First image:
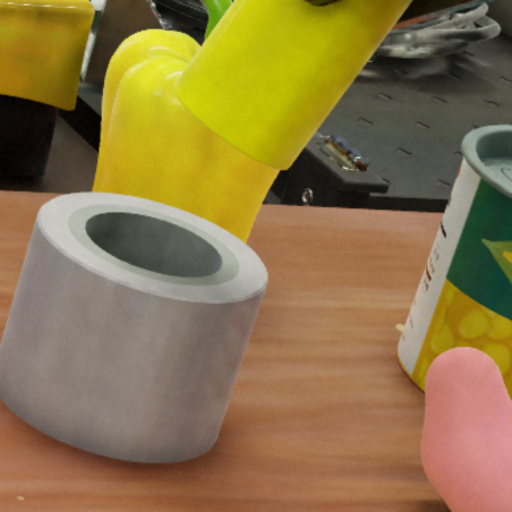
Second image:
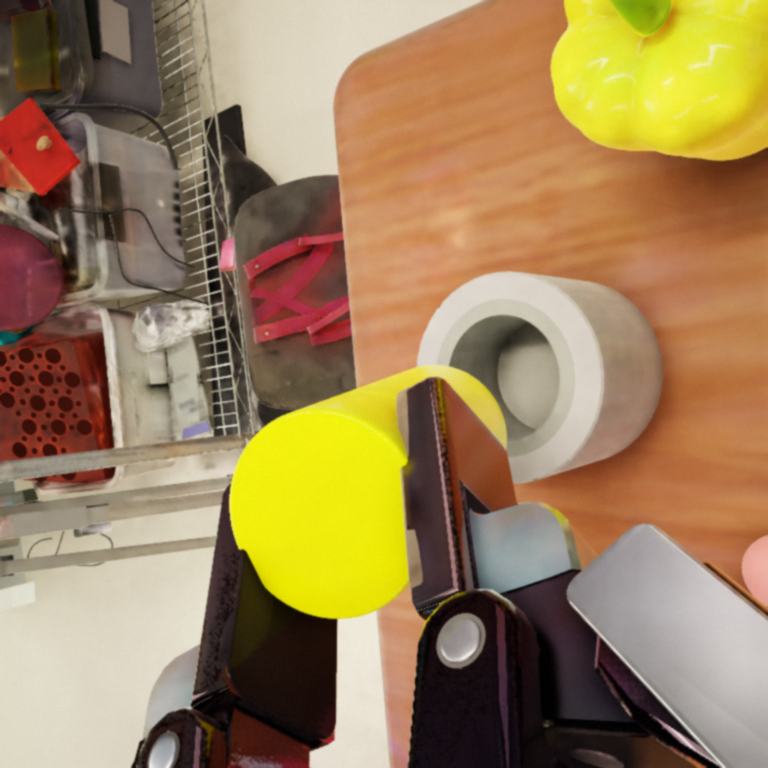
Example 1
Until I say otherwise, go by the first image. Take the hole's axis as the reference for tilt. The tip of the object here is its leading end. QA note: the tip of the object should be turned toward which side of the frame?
Right

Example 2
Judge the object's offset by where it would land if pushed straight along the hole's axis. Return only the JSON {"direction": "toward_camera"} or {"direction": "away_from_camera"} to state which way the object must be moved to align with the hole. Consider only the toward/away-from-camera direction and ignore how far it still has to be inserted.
{"direction": "away_from_camera"}

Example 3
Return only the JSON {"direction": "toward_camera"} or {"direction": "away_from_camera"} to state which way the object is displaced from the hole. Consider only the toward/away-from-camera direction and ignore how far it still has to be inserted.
{"direction": "toward_camera"}

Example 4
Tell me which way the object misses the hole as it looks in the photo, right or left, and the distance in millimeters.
Right, 8.1 millimeters

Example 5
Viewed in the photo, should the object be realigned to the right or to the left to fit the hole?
Left

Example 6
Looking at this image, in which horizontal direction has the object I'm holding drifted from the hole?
To the right.

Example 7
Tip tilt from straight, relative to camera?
6° toward the camera.

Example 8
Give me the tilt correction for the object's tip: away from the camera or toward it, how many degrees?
Away from the camera, 6°
